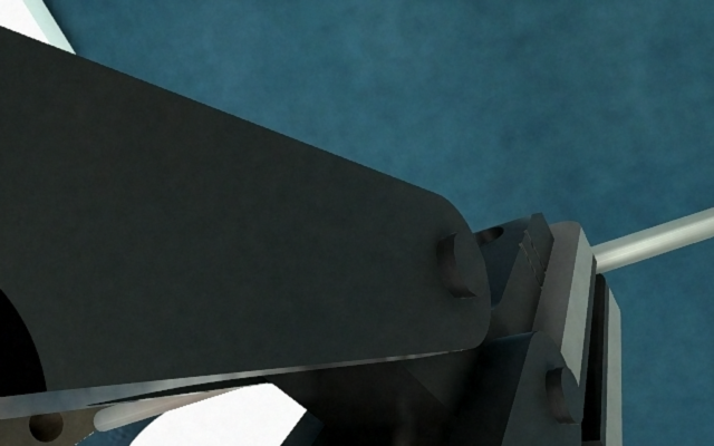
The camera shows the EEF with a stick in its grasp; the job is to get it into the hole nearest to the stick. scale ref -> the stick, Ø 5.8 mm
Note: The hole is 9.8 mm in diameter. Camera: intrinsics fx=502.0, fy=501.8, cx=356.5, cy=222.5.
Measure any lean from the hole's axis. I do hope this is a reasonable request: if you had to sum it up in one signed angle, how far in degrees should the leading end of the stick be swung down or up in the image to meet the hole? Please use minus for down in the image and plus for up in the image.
-6°
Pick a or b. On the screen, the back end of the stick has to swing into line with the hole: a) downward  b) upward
b
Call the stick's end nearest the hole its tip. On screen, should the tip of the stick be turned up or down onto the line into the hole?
down
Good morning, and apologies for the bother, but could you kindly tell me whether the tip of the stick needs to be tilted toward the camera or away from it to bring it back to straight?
Toward
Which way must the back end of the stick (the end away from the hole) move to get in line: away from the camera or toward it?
Away from the camera
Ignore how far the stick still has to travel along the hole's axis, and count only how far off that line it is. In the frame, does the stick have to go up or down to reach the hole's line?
It has to go up in the frame.
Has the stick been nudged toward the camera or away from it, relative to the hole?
Away from it
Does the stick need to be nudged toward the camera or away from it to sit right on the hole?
Toward it
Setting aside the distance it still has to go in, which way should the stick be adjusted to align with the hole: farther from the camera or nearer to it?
Nearer
